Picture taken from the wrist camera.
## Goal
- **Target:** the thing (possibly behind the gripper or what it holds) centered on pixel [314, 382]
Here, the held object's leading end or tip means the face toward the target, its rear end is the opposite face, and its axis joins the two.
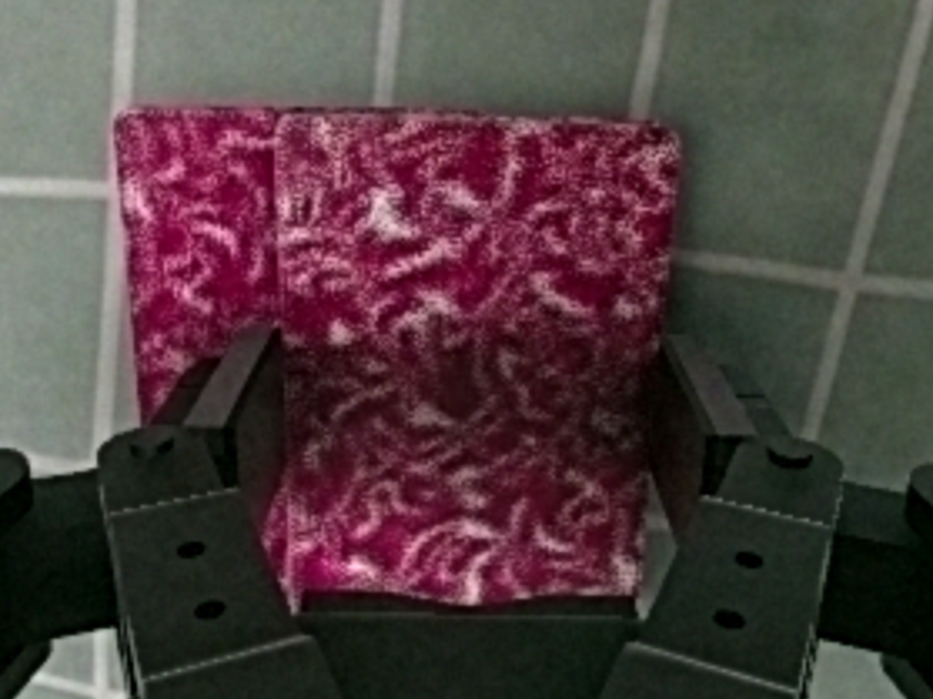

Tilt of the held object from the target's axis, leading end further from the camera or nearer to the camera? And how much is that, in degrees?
1 degree further
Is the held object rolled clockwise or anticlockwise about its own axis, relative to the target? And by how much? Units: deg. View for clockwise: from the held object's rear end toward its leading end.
0 degrees
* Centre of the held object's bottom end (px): (468, 392)
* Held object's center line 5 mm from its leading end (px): (468, 406)
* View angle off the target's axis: 26 degrees
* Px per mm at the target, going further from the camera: 5.6
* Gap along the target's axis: 3.6 mm
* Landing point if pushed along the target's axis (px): (468, 383)
